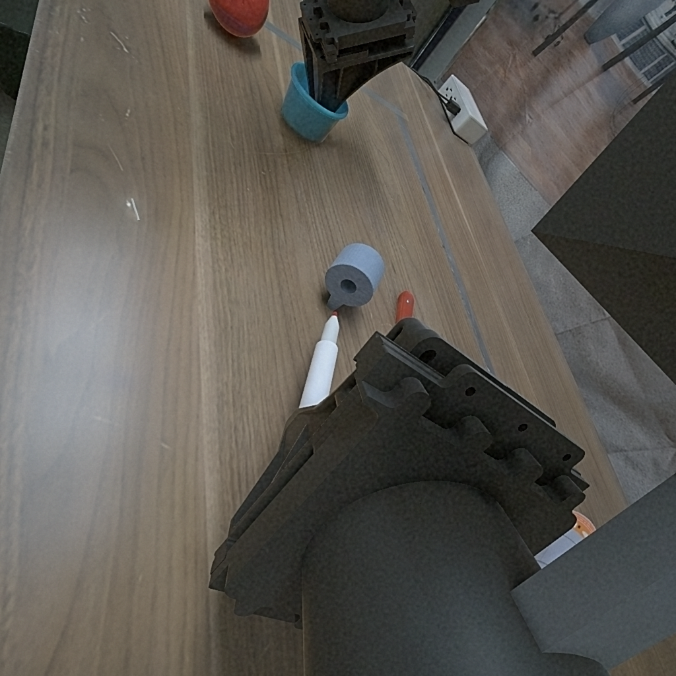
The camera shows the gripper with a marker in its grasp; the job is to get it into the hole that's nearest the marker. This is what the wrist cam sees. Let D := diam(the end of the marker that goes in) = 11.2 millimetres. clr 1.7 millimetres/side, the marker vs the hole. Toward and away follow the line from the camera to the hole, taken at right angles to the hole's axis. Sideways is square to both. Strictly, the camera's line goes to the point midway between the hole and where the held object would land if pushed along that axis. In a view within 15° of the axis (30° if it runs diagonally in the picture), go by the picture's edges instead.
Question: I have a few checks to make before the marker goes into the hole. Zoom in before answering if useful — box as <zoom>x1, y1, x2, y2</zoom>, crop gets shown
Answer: <zoom>280, 260, 380, 360</zoom>
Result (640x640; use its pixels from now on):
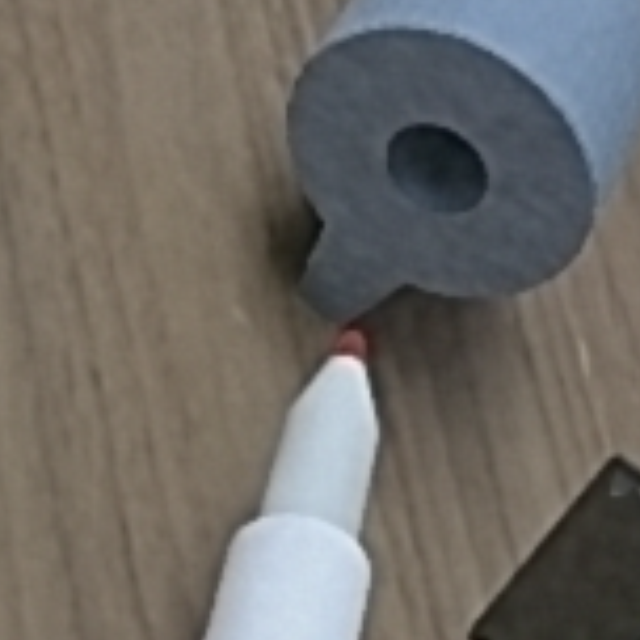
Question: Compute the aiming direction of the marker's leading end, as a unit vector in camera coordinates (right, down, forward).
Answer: [0.15, -0.71, 0.68]
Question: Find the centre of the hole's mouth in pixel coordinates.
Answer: (436,169)
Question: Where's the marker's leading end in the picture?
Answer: (354,332)
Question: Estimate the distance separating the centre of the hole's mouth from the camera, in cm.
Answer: 27.4 cm
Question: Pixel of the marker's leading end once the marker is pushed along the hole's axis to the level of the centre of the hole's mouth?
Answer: (447,175)
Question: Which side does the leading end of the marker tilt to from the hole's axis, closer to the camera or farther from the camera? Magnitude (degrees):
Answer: Farther, 7 degrees
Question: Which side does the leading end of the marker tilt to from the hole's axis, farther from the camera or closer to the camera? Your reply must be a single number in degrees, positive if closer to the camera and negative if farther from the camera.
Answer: -7
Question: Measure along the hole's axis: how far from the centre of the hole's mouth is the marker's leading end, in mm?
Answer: 32.7 mm
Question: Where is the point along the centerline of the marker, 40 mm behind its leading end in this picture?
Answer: (297,574)
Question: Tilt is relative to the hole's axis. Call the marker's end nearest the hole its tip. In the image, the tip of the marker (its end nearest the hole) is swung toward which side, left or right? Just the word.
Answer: left
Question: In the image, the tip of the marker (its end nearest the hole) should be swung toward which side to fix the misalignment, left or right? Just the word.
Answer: right
